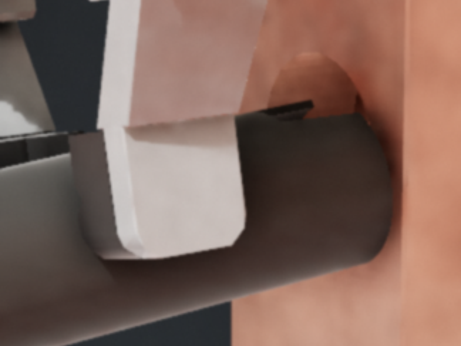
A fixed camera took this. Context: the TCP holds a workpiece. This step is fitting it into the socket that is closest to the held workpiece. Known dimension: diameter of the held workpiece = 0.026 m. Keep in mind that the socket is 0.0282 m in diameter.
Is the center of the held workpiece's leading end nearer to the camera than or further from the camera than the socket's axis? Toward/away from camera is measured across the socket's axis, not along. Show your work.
Leading end at (339, 181), socket at (318, 144)
Gap along the axis ≈ 1.2 mm
Pushed straight in, it lands at (345, 180)
Its miss has a component of 22.2 px nearer to the camera
Scale that way ≈ 3.8 px/mm
Offset = 22.2 / 3.8 = 5.8 mm
So: Nearer

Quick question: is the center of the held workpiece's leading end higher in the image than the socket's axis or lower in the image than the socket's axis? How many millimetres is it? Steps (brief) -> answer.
Leading end at (339, 181), socket at (318, 144)
Gap along the axis ≈ 1.2 mm
Pushed straight in, it lands at (345, 180)
Its miss has a component of 38.8 px toward the bottom of the picture
Scale that way ≈ 6.65 px/mm
Offset = 38.8 / 6.65 = 5.8 mm
So: Lower, 5.8 mm

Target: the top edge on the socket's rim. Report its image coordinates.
(305, 52)

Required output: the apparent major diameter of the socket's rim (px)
186 px

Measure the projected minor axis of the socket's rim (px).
106 px

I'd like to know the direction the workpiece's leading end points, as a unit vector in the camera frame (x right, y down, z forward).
[0.77, -0.20, 0.60]

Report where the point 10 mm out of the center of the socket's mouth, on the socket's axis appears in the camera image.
(263, 152)
